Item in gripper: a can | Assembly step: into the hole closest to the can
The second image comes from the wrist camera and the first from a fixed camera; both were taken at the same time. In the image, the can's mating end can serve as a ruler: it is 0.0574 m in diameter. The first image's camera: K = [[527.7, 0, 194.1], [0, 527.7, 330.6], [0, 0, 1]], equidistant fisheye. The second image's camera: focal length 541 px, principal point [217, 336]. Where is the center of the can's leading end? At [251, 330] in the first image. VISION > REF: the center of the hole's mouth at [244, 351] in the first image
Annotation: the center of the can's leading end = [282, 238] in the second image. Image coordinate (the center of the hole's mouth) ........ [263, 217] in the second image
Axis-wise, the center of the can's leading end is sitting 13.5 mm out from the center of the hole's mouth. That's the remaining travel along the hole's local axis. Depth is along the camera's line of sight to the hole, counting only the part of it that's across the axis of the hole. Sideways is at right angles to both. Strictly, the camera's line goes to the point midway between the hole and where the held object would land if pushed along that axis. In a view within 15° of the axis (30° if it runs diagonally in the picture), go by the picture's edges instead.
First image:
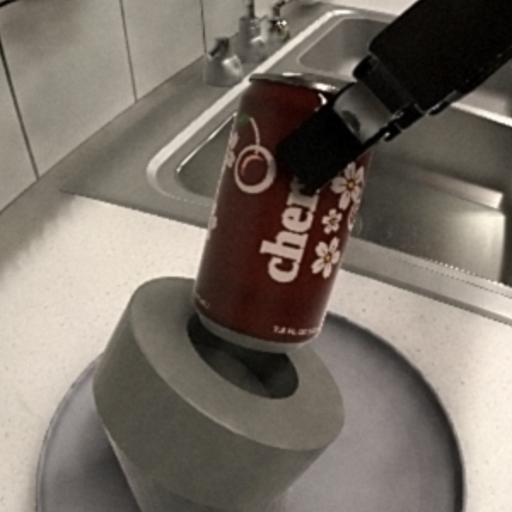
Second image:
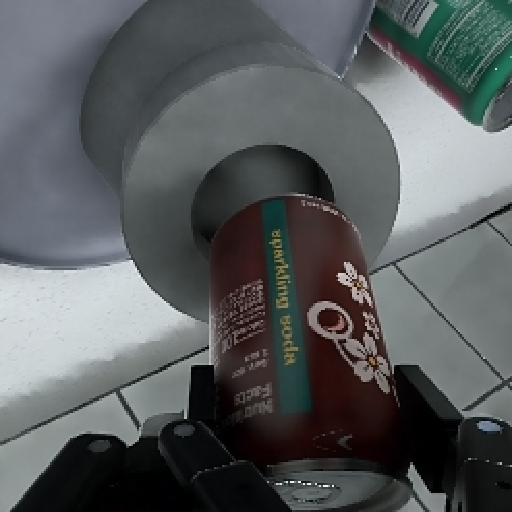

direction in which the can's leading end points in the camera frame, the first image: [-0.23, 0.91, 0.35]
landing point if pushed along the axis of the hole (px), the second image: [275, 223]

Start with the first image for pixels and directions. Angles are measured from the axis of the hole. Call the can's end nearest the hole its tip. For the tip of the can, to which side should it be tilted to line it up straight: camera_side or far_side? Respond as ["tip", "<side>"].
["tip", "far_side"]

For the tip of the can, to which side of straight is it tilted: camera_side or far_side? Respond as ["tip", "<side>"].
["tip", "camera_side"]
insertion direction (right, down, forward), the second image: [-0.11, -0.61, 0.79]
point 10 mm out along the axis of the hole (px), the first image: [255, 335]
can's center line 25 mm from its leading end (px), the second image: [287, 287]
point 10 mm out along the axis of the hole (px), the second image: [267, 228]

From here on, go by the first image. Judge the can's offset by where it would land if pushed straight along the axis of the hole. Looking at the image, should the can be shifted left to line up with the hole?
No

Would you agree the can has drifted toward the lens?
Yes

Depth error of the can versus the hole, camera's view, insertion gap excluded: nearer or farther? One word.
nearer

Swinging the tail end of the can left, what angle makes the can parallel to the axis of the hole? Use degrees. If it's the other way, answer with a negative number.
-17

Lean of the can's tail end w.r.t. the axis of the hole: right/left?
left
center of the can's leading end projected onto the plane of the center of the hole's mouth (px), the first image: [235, 352]
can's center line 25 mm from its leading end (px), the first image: [266, 276]

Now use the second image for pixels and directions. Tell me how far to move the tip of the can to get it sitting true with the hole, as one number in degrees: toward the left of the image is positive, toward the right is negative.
12°

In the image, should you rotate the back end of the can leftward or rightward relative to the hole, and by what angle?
Rightward, 12°
